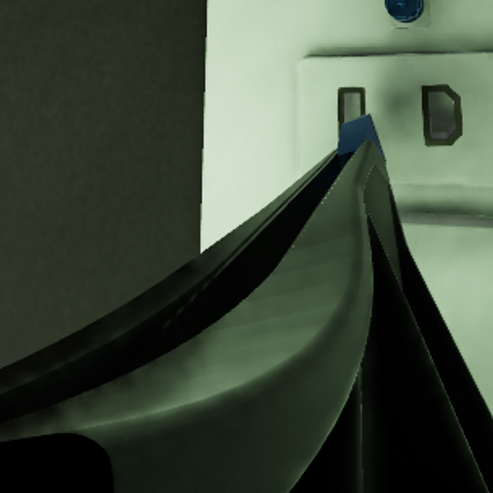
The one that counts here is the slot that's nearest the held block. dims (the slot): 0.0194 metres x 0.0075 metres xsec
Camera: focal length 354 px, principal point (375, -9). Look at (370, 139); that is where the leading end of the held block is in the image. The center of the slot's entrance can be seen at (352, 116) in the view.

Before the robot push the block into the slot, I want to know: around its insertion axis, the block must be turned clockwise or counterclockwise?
Clockwise
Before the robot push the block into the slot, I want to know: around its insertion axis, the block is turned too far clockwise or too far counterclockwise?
Too far counterclockwise
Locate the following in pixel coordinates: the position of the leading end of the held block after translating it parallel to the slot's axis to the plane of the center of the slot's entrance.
(376, 131)
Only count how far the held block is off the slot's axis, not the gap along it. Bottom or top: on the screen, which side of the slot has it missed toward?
bottom
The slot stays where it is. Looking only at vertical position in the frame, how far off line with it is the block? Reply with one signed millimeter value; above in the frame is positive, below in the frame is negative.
-6 mm
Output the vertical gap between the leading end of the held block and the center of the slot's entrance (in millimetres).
12 mm
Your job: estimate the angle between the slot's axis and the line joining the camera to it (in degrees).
18°
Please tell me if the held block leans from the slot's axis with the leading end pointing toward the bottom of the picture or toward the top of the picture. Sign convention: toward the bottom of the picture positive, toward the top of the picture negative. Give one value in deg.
-4
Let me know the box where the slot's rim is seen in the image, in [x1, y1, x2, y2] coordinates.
[342, 92, 361, 141]
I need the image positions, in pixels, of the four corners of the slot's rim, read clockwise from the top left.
(342, 93), (360, 92), (361, 141), (343, 141)
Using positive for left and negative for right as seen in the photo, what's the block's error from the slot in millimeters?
-10 mm
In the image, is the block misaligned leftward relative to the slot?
No
